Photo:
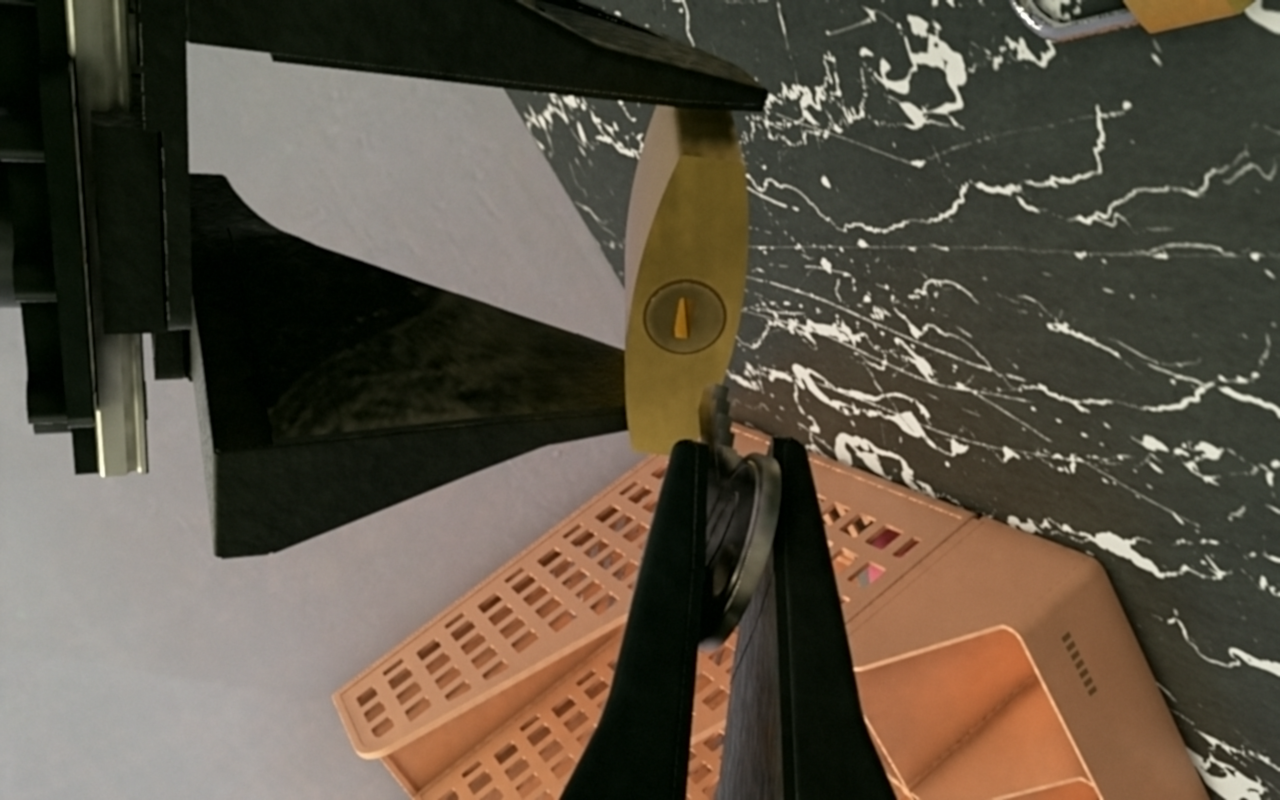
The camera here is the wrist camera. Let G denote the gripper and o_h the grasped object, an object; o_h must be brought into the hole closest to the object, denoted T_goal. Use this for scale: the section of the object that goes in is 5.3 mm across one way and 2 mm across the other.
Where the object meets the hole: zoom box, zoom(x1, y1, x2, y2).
zoom(540, 180, 940, 580)
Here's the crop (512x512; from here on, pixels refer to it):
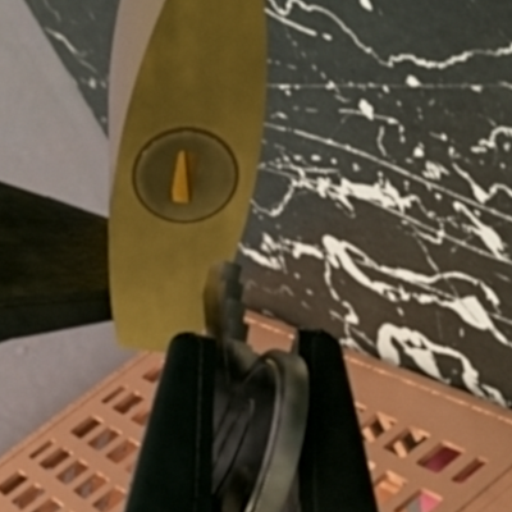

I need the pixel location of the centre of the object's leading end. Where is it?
(217, 272)

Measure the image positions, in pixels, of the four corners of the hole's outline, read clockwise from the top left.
(178, 150), (200, 152), (191, 203), (170, 200)

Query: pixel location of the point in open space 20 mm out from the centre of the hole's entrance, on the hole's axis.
(194, 266)

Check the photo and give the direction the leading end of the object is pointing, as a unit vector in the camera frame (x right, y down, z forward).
[0.00, -0.46, 0.89]

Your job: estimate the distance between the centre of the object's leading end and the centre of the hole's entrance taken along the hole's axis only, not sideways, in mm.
30.1

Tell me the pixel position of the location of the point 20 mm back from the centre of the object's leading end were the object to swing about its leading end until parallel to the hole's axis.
(233, 395)

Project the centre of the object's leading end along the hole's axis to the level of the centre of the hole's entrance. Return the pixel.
(200, 134)

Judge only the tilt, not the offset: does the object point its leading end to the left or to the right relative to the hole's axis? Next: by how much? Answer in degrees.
0°

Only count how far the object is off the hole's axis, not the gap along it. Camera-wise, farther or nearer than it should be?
Nearer

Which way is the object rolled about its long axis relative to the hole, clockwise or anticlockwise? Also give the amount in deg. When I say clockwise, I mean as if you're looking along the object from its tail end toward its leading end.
11° clockwise

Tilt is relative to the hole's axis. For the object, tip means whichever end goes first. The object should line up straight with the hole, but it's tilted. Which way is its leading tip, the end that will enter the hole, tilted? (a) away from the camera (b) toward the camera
a
